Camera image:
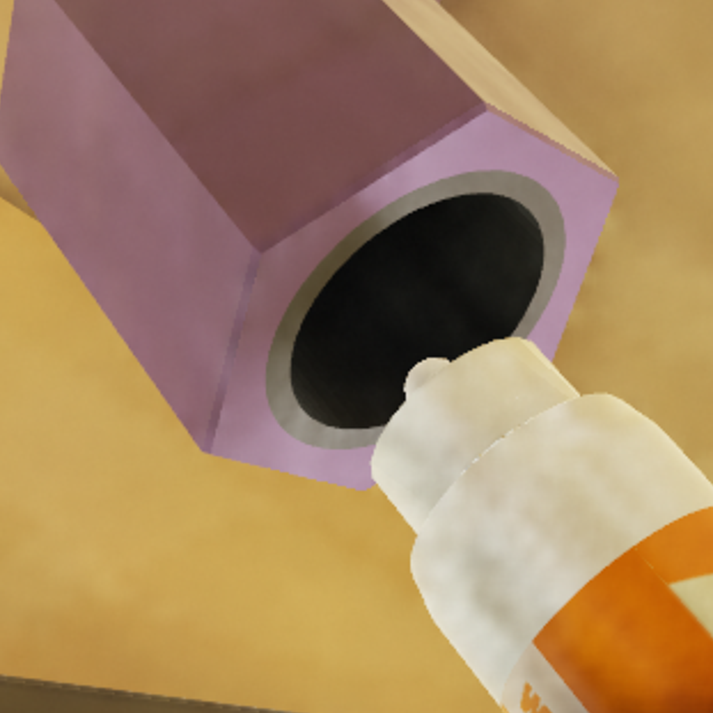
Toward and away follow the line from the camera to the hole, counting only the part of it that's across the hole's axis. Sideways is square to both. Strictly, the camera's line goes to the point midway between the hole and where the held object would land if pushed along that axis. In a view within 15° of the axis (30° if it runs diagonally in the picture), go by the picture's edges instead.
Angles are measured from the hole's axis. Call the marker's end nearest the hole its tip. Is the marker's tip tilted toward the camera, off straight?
Yes.
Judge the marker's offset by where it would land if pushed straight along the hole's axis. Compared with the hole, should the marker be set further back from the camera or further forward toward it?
Further back
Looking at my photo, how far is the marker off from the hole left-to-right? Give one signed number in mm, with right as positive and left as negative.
-2 mm
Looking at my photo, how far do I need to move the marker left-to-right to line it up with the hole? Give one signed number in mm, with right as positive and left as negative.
+2 mm
